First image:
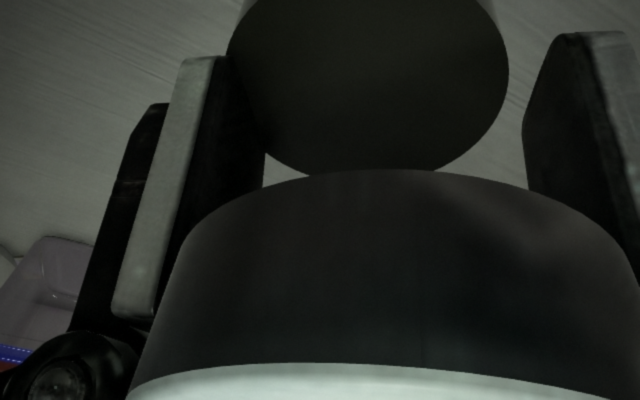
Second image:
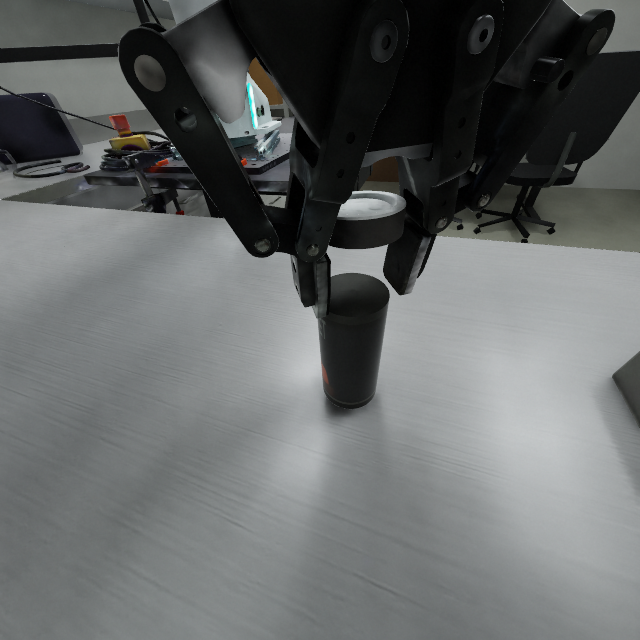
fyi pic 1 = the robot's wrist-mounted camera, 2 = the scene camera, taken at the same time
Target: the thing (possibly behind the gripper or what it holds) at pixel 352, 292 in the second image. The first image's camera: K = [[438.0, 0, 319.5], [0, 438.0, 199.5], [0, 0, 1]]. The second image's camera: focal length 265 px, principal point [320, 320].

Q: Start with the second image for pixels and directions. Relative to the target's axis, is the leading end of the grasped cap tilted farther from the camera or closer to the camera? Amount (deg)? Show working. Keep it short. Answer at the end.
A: Leading end at [358, 231]
10 mm back along its center line: [359, 209]
If it were straight, that would be at [359, 209]
The difference has a component of 0.5 px farther from the camera
At about 0.82 px/mm, that's 0.5 / 0.82 = 0.6 mm
Its rear end leans asin(0.6 / 10) = 3° that way, so its leading end points closer to the camera
So: closer, 3 degrees
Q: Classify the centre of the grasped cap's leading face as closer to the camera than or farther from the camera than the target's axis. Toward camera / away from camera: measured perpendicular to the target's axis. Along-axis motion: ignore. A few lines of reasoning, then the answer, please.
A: The second image: leading end at [358, 231], target at [352, 292]
The first image: leading end at [386, 311], target at [361, 101]
Let g be the gap along the axis, d the offset away from the second image's camera, and s the offset to the right in the second image
s ≈ 2.2 mm
In the second image it looks 29.1 mm out along the axis: 0.8 g + 0.6 d - 0.01 s = 29.1
In the first image it looks 19.7 mm out along the axis: 0.67 g - 0.7 d + 0.25 s = 19.7
Solving: g = 33.1 mm, d = 4.4 mm
So: farther
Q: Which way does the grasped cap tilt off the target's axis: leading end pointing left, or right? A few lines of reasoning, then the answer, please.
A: Leading end at [358, 231]
10 mm back along its center line: [359, 209]
If it were straight, that would be at [359, 209]
The difference has a component of 0.7 px left
At about 2.24 px/mm, that's 0.7 / 2.24 = 0.3 mm
Its rear end leans asin(0.3 / 10) = 2° that way, so its leading end points right
So: right
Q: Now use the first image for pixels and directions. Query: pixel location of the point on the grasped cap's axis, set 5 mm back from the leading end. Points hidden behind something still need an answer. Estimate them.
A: [386, 363]
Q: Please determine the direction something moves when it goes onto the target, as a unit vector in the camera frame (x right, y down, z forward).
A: [0.09, -0.81, 0.57]
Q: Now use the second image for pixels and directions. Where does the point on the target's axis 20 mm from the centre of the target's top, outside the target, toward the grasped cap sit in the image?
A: [353, 260]
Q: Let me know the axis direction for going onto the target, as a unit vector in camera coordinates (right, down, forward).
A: [0.05, 0.74, 0.67]
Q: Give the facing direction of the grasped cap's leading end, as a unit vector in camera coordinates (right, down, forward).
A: [0.08, 0.78, 0.63]
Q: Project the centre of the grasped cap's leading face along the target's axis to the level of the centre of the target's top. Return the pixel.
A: [356, 288]
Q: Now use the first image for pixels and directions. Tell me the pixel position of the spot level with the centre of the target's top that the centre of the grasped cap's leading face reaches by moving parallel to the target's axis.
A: [386, 84]
